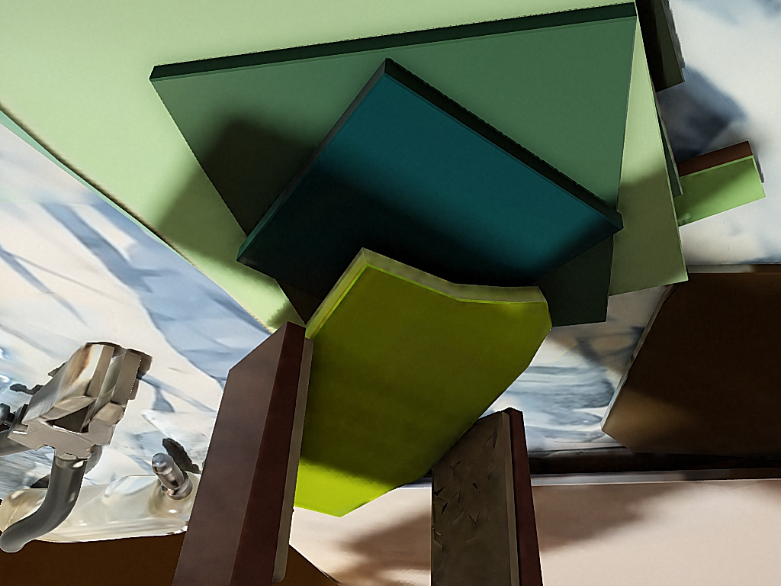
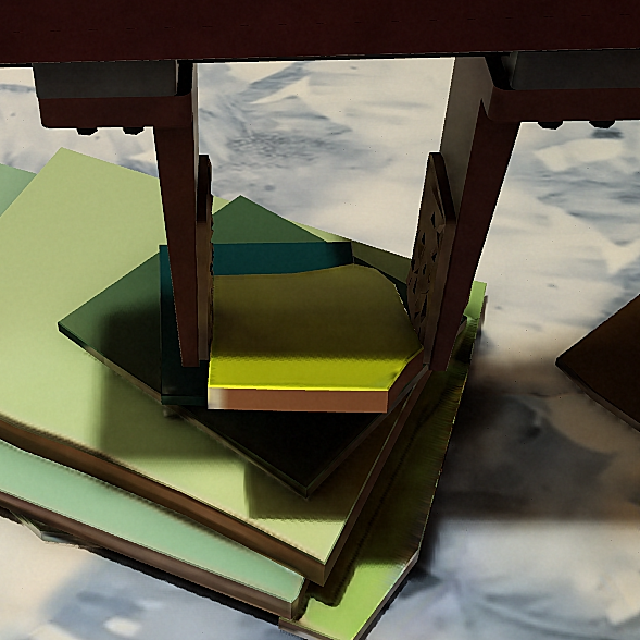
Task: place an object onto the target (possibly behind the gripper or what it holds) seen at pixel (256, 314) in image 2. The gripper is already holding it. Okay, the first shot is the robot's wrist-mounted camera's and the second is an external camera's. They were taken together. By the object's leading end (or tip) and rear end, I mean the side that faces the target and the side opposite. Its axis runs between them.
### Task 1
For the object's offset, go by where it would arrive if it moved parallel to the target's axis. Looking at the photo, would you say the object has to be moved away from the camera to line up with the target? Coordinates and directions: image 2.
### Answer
Yes
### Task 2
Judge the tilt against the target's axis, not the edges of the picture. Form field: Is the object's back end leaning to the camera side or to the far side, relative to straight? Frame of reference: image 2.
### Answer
The back end leans 22° to the far side.
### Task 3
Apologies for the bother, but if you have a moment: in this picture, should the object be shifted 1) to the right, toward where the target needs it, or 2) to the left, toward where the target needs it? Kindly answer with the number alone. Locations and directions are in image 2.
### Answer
2
